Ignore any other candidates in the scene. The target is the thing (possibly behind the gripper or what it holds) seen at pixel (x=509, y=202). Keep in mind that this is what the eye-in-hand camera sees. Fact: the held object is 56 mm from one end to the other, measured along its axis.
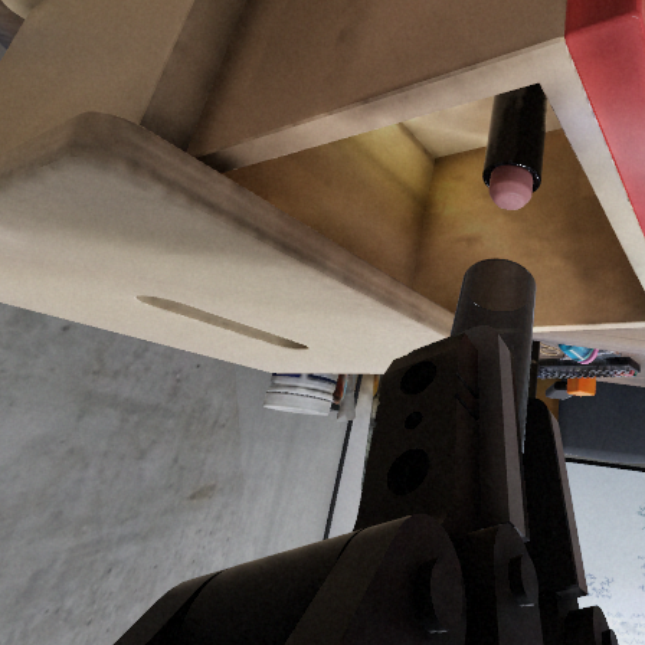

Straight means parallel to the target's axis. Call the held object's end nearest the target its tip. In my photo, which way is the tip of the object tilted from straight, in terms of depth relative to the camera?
Away from the camera
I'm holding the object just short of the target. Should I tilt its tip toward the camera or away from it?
Toward the camera.
